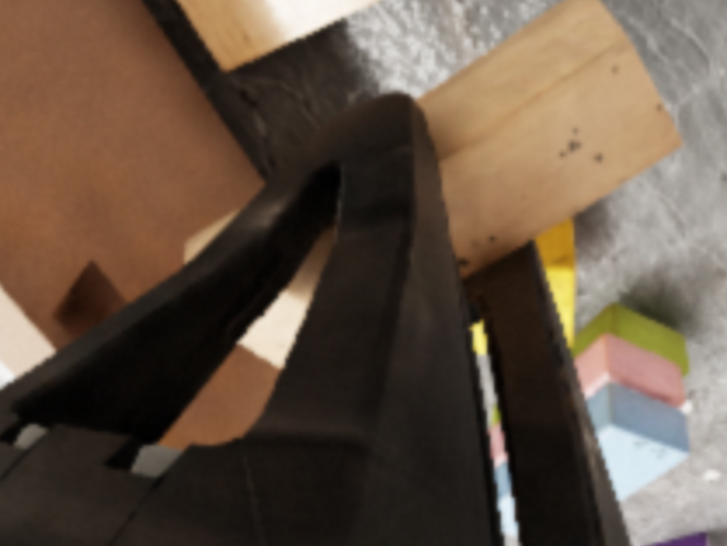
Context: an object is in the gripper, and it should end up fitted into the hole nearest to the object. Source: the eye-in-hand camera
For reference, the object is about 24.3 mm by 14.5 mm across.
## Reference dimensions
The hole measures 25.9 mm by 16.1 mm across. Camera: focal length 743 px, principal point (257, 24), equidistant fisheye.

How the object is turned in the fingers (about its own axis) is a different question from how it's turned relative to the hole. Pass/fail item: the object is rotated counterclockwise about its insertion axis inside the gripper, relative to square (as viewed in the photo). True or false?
True
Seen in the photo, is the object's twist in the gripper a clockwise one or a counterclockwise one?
It's a counterclockwise twist.
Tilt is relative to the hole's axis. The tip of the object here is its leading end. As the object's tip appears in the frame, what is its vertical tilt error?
Tip tilted down
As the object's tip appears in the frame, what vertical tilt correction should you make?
Tip tilted up
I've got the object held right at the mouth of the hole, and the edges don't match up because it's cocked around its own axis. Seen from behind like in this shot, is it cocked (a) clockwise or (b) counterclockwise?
b
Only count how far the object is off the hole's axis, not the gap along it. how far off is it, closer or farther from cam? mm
farther, 2 mm
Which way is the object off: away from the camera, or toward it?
away
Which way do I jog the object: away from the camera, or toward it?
toward
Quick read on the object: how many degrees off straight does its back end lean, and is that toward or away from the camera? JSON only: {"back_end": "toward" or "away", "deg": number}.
{"back_end": "away", "deg": 3}
